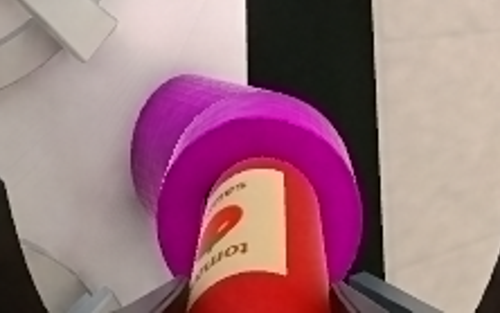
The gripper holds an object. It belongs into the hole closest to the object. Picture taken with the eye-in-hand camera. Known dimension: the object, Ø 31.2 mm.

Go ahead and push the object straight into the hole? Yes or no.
No. Shift the object 12.5 mm away from the camera. Then push it straight in.
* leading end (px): (262,211)
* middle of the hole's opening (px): (259,220)
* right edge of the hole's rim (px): (319,221)
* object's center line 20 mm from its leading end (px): (261,252)
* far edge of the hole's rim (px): (258,280)
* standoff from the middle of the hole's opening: 19.3 mm
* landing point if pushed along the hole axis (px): (263,179)
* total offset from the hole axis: 12.5 mm
